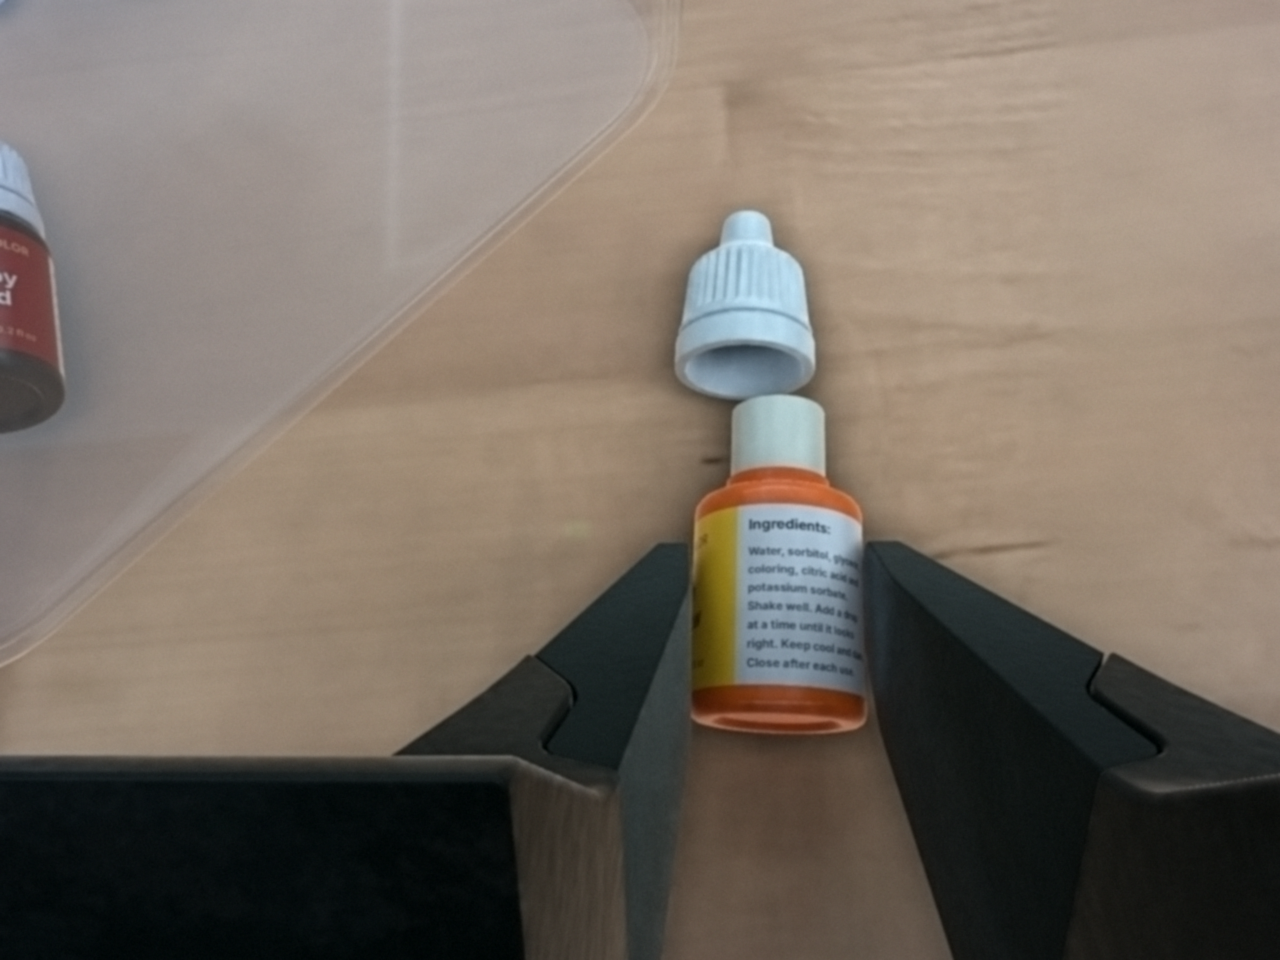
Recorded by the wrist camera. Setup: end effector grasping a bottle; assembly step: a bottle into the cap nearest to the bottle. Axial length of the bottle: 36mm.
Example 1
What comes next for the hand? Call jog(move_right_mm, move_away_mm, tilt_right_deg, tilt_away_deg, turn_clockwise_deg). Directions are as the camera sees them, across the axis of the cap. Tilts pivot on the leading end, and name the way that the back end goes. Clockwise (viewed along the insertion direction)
jog(-4.1, 1.8, 0, 1, 0)
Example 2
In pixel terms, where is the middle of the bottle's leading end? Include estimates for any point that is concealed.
(777,414)
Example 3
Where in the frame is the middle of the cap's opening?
(744,371)
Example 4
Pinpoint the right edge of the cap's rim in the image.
(803,371)
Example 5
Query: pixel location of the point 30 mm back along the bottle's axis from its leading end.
(776,667)
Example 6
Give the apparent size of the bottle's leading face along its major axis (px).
92 px
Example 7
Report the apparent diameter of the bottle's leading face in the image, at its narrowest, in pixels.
37 px
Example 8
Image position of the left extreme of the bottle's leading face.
(732,414)
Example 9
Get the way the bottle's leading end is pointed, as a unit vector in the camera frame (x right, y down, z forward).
[0.05, -0.94, 0.35]
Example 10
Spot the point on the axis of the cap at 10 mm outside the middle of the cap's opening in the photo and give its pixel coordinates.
(742,447)
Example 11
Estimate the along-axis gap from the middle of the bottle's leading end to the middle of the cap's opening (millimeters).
6.5 mm
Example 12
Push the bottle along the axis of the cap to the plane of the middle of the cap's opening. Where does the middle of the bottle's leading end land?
(778,365)
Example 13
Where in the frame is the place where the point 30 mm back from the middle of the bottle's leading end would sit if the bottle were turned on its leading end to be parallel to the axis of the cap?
(776,668)
